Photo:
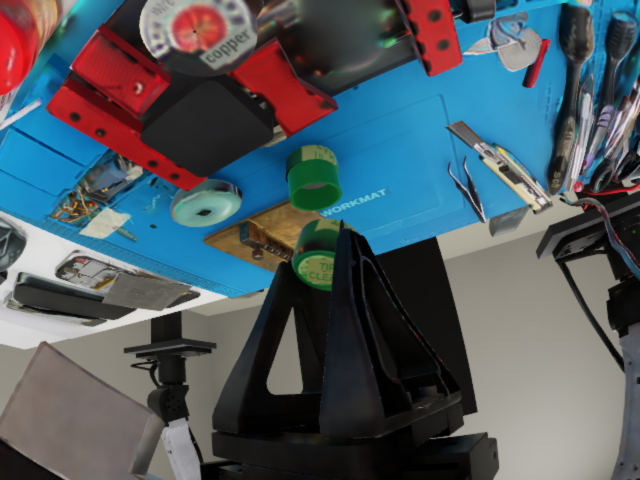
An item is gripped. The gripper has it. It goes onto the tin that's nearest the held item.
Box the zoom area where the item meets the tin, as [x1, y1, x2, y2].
[200, 150, 380, 330]
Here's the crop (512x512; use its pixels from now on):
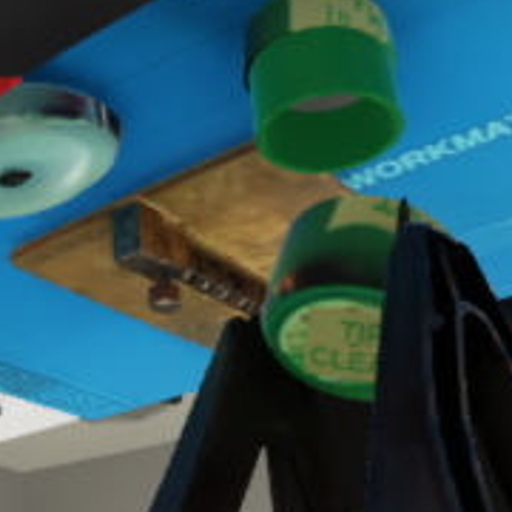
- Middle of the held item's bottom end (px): (372, 265)
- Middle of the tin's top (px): (330, 134)
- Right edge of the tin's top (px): (404, 122)
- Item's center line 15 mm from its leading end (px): (356, 335)
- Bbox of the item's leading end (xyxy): [282, 195, 464, 327]
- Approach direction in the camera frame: [-0.14, -0.89, 0.43]
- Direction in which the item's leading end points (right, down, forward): [0.18, -0.69, 0.70]
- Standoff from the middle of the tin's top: 26.6 mm
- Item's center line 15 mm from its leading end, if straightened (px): (387, 353)
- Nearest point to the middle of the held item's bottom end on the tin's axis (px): (351, 271)
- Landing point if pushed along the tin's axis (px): (349, 128)

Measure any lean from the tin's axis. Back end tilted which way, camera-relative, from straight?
Toward the camera.

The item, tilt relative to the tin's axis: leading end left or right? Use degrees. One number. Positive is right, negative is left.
16
